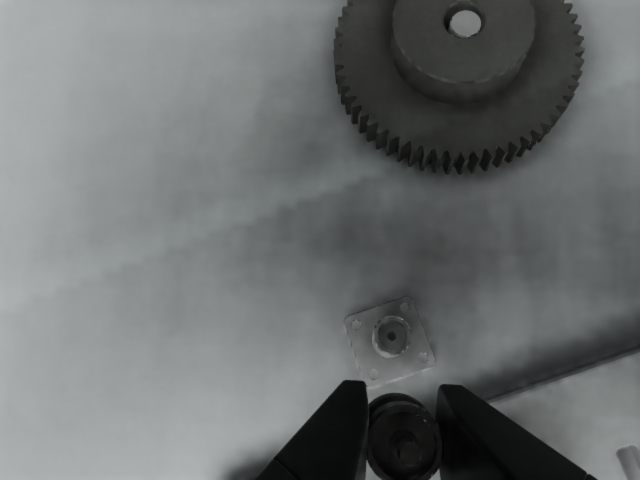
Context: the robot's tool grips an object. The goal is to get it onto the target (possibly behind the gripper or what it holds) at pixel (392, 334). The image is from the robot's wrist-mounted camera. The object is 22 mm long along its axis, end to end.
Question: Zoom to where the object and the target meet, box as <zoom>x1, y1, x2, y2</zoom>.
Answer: <zoom>290, 240, 530, 480</zoom>
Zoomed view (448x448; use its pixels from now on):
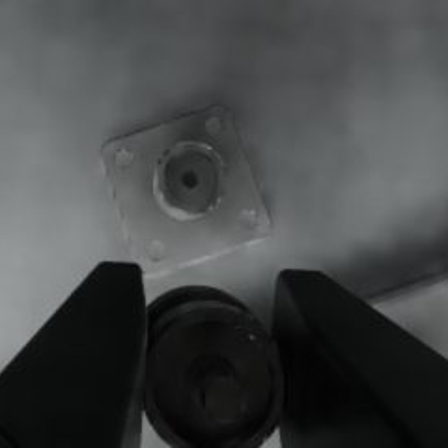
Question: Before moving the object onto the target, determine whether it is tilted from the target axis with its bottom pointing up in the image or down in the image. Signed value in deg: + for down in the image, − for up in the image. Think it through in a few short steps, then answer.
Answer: Bottom at (197, 357)
20 mm back along its center line: (220, 395)
If it were straight, that would be at (209, 372)
The difference has a component of 23.2 px down in the image
At about 12.28 px/mm, that's 23.2 / 12.28 = 1.9 mm
Its top leans asin(1.9 / 20) = 5° that way, so its bottom points up in the image
So: -5
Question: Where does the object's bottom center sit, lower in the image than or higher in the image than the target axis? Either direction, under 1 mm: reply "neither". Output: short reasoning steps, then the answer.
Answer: Bottom at (197, 357), target at (191, 177)
Gap along the axis ≈ 6.9 mm
Pushed straight on, it lands at (193, 353)
Its miss has a component of 176.0 px down in the image
Scale that way ≈ 9.18 px/mm
Offset = 176.0 / 9.18 = 19.2 mm
So: Lower
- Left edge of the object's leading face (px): (126, 357)
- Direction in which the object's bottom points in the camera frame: [0.03, 0.16, 0.99]
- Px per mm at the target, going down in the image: 8.8
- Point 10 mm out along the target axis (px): (195, 168)
